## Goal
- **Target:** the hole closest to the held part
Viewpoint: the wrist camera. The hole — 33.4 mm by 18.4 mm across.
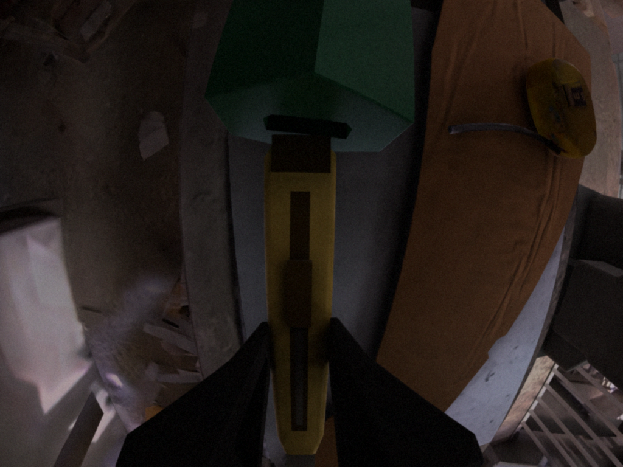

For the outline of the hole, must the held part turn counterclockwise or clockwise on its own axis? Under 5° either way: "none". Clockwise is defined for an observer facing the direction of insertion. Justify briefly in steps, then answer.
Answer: Across its leading end, its midline runs from (273, 139) to (328, 140)
Matched to the hole, that would run from (273, 139) to (328, 140)
So it's rolled about 0°
Answer: none
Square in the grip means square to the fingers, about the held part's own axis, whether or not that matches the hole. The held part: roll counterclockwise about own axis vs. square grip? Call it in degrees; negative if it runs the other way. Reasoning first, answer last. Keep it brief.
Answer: Across its leading end, its midline runs from (273, 139) to (328, 140)
Square in the fingers, that would run from (273, 139) to (329, 140)
So it's rolled about 1° clockwise
Answer: -1
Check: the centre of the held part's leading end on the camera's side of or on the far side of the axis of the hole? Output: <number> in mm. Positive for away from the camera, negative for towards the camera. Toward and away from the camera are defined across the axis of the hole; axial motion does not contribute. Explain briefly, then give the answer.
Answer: Leading end at (301, 139), hole at (307, 126)
Gap along the axis ≈ 4.1 mm
Pushed straight in, it lands at (302, 129)
Its miss has a component of 3.7 px away from the camera
Scale that way ≈ 0.84 px/mm
Offset = 3.7 / 0.84 = 4.4 mm
Answer: +4.4
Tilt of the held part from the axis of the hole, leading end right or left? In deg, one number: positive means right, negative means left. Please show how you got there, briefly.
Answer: Leading end at (301, 139)
50 mm back along its center line: (299, 266)
If it were straight, that would be at (286, 266)
The difference has a component of 12.6 px right
At about 2.58 px/mm, that's 12.6 / 2.58 = 4.9 mm
Its tail end leans asin(4.9 / 50) = 6° that way, so its leading end points left
Answer: -6
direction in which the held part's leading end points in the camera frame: [0.01, -1.00, -0.04]
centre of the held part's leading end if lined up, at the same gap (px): (305, 136)
